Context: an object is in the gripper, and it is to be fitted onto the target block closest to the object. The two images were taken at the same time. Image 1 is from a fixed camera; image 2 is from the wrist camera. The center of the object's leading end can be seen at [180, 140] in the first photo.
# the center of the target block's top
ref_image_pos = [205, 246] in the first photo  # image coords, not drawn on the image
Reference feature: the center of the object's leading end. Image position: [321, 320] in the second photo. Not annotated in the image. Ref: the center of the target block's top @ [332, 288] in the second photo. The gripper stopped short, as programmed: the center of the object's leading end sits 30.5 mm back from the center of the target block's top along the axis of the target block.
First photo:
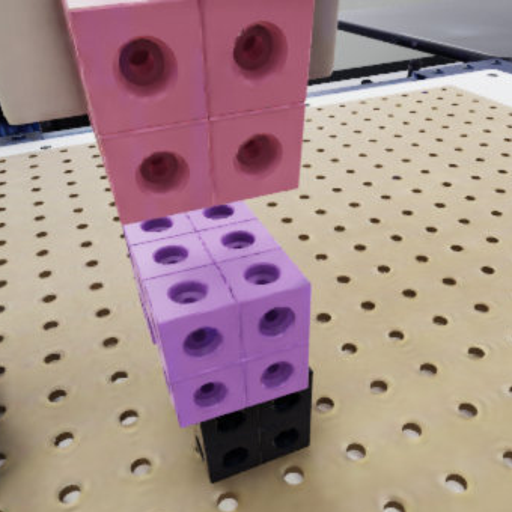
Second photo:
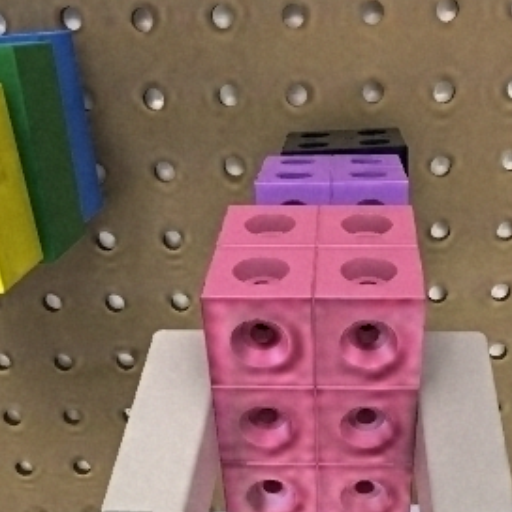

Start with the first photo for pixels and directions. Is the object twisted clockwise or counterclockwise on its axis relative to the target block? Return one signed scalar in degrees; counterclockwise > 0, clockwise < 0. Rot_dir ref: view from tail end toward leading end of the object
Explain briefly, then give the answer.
Across its leading end, its midline runs from [99, 154] to [254, 127]
Matched to the target block, that would run from [100, 154] to [254, 126]
So it's rolled about 1° clockwise
=> -1
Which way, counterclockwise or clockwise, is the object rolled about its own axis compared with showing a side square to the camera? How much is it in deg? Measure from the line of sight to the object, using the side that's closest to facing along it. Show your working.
Across its leading end, its midline runs from [99, 154] to [254, 127]
Square to the camera, that would run from [99, 146] to [258, 134]
So it's rolled about 11° counterclockwise
=> 11 degrees counterclockwise
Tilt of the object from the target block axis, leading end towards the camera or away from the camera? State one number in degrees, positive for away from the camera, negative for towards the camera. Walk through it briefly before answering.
If it were straight, the object would be seen about 71° from end-on
It's seen about 61° from end-on
Its tail end leans 71 - 61 = 10° towards the camera, so its leading end points away from the camera
=> 10
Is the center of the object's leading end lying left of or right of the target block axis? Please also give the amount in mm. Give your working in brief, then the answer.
Leading end at [180, 140], target block at [205, 246]
Gap along the axis ≈ 30.5 mm
Pushed straight on, it lands at [194, 244]
Its miss has a component of 9.8 px left
Scale that way ≈ 3.42 px/mm
Offset = 9.8 / 3.42 = 2.9 mm
=> 2.9 mm left
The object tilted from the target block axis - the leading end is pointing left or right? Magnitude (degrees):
1 degree left
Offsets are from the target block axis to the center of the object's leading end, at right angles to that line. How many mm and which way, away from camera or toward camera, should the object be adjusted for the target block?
2.1 mm toward the camera.
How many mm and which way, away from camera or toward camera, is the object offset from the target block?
2.1 mm away from the camera.
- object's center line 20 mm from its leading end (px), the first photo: [170, 56]
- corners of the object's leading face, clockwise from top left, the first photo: [83, 100], [220, 80], [299, 189], [122, 227]
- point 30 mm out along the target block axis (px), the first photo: [192, 143]
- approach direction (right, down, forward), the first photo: [0.04, 0.77, 0.64]
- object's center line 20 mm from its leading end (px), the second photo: [319, 368]
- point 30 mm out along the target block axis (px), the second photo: [331, 329]
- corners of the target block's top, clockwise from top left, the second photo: [252, 181], [410, 179], [404, 383], [264, 384]
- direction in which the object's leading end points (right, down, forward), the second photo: [0.02, -0.59, 0.81]
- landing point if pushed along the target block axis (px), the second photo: [323, 279]
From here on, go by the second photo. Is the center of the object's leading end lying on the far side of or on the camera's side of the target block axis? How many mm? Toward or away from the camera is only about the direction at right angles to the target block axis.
2.5 mm to the camera's side
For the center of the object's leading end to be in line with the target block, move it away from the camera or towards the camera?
away
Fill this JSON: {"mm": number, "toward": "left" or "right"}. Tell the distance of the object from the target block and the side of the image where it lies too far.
{"mm": 2.5, "toward": "left"}
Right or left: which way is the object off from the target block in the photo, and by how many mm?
Left, 2.5 mm
